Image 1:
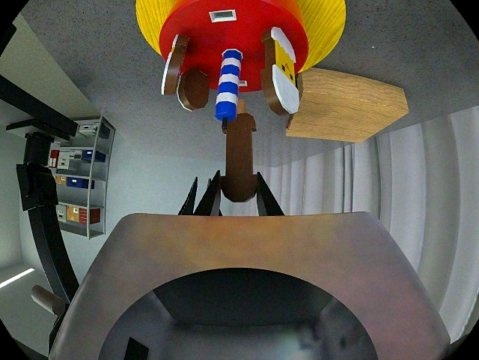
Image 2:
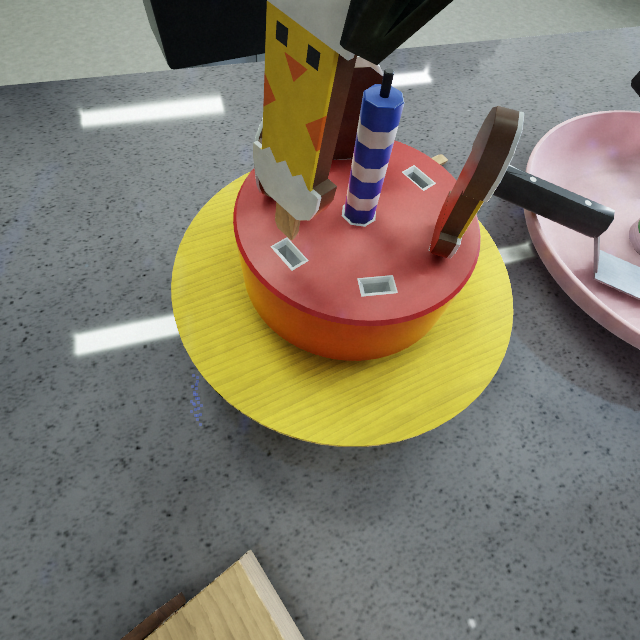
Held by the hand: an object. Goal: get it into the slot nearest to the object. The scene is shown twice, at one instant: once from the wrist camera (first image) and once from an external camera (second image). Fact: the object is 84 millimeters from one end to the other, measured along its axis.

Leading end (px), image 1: (239, 99)
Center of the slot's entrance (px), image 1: (238, 83)
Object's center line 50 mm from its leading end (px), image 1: (239, 156)
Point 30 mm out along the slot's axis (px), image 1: (236, 114)
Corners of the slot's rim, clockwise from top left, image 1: (231, 81), (245, 81), (245, 85), (232, 85)
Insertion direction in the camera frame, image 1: [0.06, -0.99, 0.10]
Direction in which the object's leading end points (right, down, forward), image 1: [0.00, -0.98, 0.18]
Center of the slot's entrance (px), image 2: (289, 253)
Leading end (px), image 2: (285, 233)
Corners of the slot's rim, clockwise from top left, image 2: (274, 247), (286, 240), (304, 260), (292, 267)
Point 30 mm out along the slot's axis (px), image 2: (288, 195)
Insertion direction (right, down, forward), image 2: [-0.07, 0.45, 0.89]
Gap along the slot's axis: 15.0 mm
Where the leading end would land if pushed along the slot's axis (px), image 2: (286, 259)
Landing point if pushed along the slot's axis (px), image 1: (240, 85)
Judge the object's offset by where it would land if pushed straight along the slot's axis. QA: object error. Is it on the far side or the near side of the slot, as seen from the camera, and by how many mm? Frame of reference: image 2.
Near side, 2.5 mm
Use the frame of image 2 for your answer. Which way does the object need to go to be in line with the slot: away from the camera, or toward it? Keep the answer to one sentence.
It needs to go away from the camera.
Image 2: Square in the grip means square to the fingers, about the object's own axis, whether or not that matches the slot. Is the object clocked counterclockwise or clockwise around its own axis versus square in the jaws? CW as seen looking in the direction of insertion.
Counterclockwise
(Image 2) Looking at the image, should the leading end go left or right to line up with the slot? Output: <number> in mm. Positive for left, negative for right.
-1.3
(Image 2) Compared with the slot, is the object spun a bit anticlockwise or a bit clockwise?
anticlockwise
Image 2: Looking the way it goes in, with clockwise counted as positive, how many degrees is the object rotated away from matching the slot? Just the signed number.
-7
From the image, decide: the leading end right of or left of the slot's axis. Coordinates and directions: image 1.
Right
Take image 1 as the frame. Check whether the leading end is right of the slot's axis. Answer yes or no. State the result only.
Yes
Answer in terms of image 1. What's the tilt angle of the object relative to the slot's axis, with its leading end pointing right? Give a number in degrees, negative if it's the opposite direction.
-3
